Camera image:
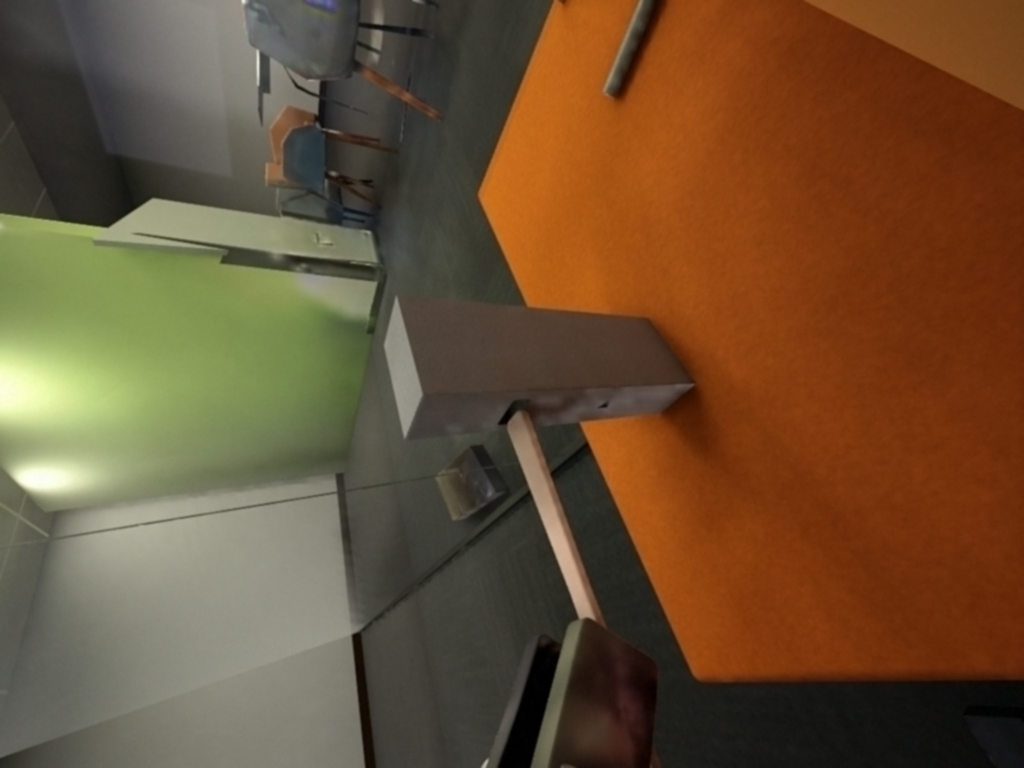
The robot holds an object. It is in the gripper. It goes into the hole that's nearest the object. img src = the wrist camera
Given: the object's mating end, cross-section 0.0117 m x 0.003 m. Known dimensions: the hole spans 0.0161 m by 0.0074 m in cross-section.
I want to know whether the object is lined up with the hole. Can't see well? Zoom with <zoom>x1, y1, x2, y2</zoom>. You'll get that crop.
<zoom>470, 390, 630, 550</zoom>
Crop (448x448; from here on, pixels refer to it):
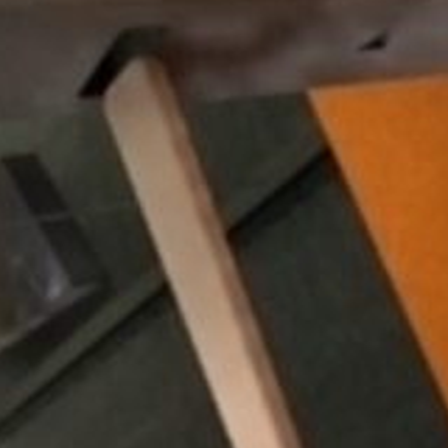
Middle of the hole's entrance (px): [122, 63]
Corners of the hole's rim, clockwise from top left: [122, 27], [173, 24], [122, 94], [73, 99]
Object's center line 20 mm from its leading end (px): [179, 213]
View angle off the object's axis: 64°
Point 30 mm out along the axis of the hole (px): [211, 283]
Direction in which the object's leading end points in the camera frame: [-0.31, -0.80, 0.51]
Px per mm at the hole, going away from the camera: 3.5
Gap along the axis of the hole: 0.1 mm
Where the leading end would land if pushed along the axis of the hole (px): [126, 71]
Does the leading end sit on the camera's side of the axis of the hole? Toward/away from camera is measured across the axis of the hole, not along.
No
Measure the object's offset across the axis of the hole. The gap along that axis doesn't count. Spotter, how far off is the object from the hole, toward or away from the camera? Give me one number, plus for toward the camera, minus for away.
-2.8 mm
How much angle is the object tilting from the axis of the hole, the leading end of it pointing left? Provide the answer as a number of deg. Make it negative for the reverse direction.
-1
